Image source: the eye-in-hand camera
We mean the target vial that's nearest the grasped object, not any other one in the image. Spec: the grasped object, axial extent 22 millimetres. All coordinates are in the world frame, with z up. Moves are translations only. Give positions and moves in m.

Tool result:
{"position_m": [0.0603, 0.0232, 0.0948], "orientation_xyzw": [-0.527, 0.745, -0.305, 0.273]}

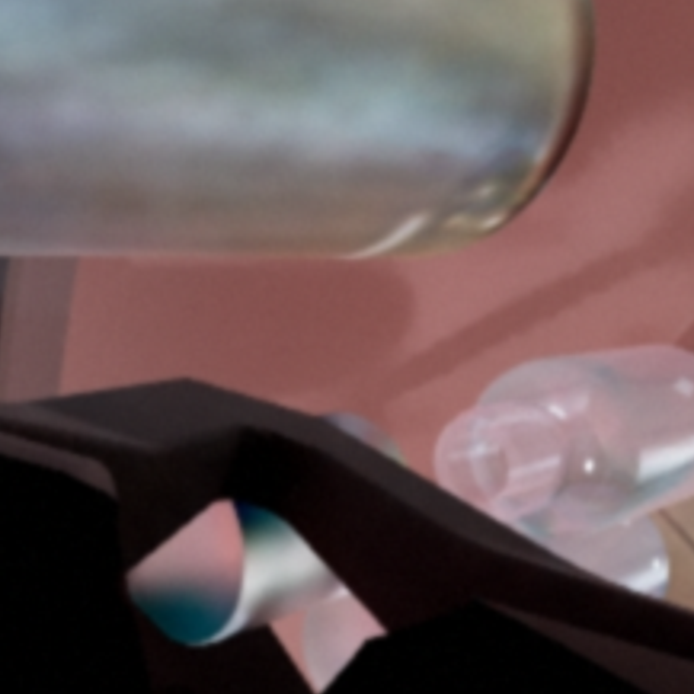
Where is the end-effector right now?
[0.0603, 0.0232, 0.0948]
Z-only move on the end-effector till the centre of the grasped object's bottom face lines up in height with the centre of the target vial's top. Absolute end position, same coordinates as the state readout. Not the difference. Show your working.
Now at [0.0603, 0.0232, 0.0948]
Move by [0.0000, 0.0000, -0.0296]
x: 0.0603 + 0.0000 = 0.0603
y: 0.0232 + 0.0000 = 0.0232
z: 0.0948 - 0.0296 = 0.0652
Answer: [0.0603, 0.0232, 0.0652]
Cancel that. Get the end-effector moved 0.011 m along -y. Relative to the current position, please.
[0.0000, -0.0110, 0.0000]
